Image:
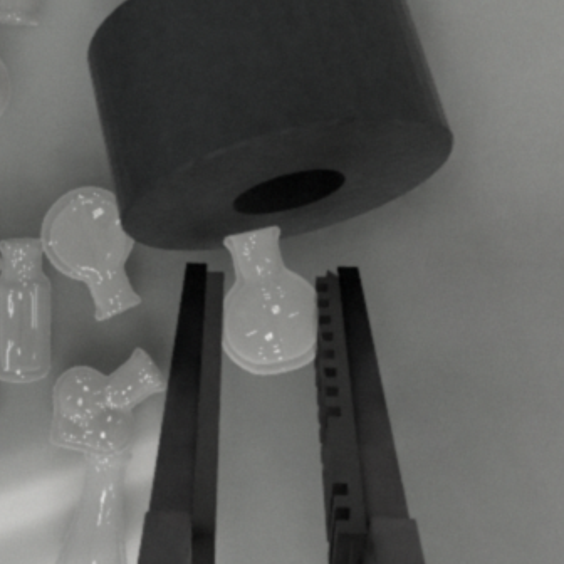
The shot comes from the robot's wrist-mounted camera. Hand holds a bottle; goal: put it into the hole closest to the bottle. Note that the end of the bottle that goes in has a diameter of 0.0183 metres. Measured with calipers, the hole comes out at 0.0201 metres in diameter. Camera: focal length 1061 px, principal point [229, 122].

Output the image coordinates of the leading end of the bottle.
[250, 231]
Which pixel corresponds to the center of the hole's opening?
[289, 192]
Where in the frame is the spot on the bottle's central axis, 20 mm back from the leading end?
[277, 346]
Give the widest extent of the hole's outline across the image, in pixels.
116 px
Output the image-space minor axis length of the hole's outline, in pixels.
35 px
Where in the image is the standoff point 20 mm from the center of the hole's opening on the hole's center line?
[319, 304]
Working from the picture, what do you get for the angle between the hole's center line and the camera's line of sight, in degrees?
73°
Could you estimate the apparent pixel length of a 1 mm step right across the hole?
5.8
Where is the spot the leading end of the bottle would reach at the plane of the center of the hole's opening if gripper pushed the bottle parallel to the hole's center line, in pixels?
[244, 207]
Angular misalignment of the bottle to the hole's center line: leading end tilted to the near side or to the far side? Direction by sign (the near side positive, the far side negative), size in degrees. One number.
15
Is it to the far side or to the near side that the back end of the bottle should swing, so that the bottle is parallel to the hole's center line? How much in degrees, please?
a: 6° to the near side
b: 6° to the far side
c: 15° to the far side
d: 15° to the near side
d
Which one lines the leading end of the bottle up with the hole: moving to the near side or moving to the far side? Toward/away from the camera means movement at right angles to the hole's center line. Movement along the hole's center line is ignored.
near side
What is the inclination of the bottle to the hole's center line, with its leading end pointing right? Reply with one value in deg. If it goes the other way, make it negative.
1
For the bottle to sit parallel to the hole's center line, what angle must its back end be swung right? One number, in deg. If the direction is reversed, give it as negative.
1
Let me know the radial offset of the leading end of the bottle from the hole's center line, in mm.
8 mm
